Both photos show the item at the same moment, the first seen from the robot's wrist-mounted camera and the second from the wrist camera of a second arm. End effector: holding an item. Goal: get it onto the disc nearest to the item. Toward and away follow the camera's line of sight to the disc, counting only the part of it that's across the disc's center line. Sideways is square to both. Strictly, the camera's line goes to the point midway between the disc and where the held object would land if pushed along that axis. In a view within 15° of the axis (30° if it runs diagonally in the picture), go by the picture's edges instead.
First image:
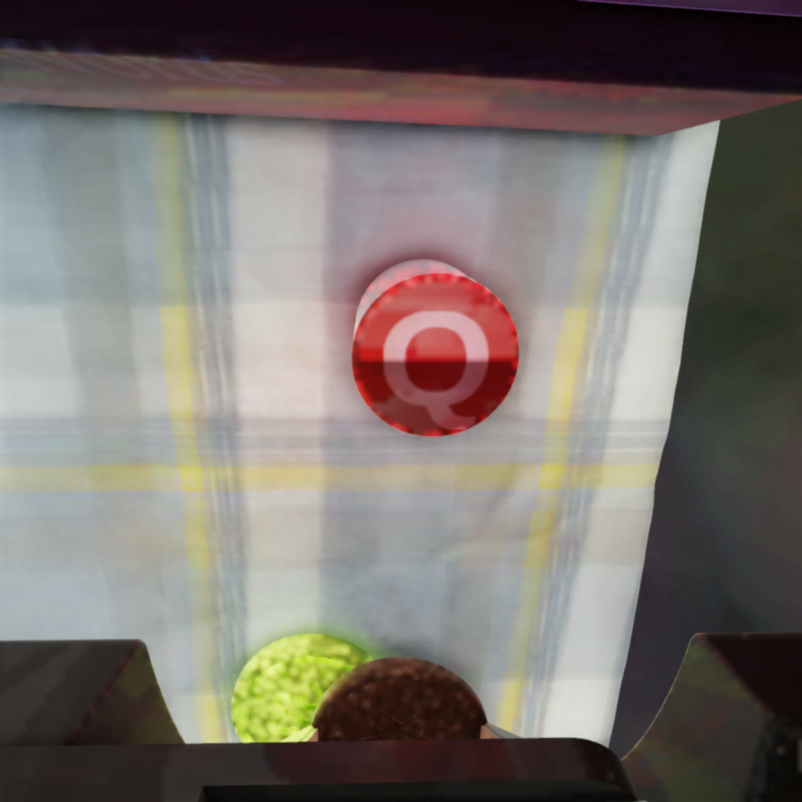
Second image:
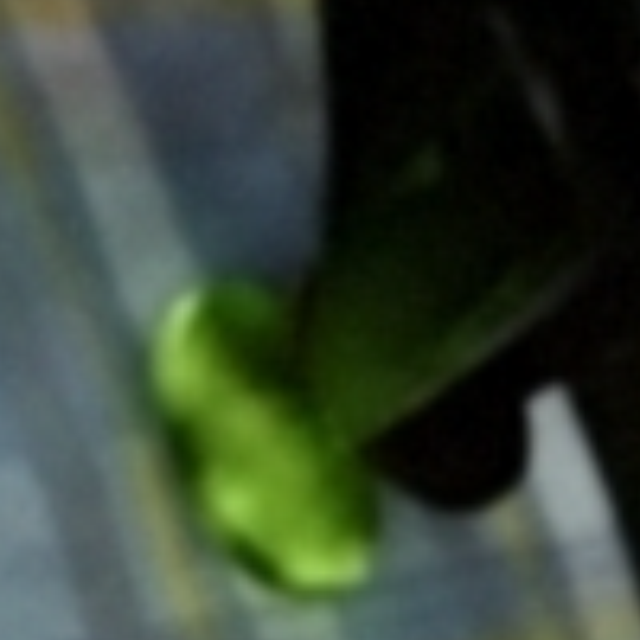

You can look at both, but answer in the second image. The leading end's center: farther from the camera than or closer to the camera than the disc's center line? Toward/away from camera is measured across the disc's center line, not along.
Farther
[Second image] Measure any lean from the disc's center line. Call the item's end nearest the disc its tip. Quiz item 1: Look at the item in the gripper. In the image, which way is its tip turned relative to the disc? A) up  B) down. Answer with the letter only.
B
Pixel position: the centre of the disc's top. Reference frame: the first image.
[308, 715]
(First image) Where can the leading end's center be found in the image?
[399, 730]
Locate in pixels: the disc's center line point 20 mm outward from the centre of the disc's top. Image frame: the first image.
[299, 788]
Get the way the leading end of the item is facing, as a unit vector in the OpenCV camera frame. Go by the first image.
[-0.04, -0.11, 0.99]
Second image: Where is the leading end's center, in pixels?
[402, 389]
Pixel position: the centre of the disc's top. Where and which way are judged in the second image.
[283, 431]
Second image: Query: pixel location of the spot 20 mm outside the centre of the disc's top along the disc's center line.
[371, 380]
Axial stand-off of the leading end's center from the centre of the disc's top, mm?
6.8 mm
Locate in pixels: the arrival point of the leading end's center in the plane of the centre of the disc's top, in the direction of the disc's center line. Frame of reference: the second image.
[373, 405]
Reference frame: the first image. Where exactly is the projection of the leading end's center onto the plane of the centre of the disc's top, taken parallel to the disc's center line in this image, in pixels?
[398, 708]
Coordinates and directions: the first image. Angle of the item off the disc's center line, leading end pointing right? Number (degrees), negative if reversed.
1
